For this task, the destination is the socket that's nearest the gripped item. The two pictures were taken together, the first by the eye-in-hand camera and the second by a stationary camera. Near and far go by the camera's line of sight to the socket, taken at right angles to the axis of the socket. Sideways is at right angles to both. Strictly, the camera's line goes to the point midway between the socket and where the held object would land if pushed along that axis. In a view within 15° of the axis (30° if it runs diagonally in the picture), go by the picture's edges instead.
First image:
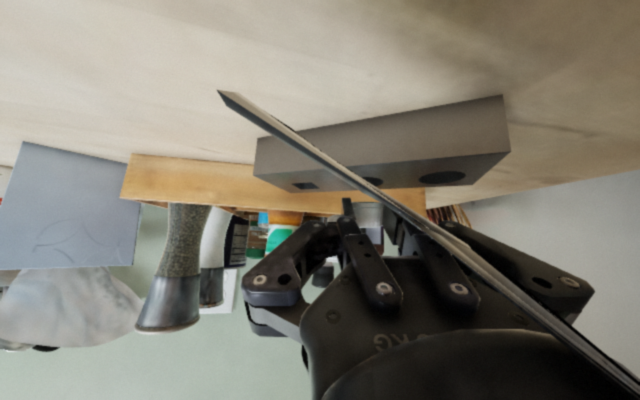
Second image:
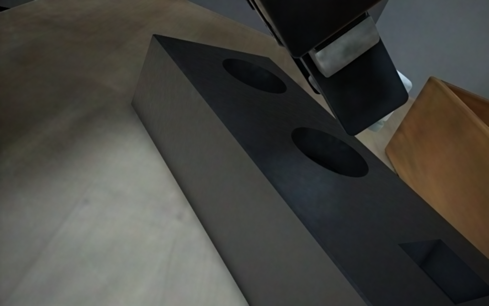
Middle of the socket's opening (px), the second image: x=329, y=150
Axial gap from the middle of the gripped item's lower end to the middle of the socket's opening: 19 mm
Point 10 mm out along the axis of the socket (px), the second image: x=342, y=128
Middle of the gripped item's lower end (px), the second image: x=342, y=104
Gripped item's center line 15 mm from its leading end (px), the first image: x=364, y=220
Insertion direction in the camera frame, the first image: [0.05, -0.98, 0.20]
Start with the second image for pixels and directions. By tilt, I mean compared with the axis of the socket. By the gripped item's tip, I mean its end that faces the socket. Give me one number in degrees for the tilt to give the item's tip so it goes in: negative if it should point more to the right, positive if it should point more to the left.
-10°
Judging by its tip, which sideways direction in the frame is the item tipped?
Left
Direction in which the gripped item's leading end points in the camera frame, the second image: [-0.57, 0.75, 0.33]
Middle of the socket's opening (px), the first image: x=364, y=182
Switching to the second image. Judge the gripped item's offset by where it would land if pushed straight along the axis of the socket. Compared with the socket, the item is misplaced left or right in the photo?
Left
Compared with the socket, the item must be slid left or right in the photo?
Right
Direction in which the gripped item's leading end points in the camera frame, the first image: [0.01, -1.00, -0.03]
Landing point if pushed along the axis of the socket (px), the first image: x=365, y=181
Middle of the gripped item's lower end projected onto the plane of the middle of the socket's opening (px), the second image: x=318, y=148
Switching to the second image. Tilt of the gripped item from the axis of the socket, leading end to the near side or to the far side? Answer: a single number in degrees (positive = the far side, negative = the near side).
-9
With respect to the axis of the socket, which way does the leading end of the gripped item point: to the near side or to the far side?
Near side
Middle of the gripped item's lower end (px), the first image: x=365, y=202
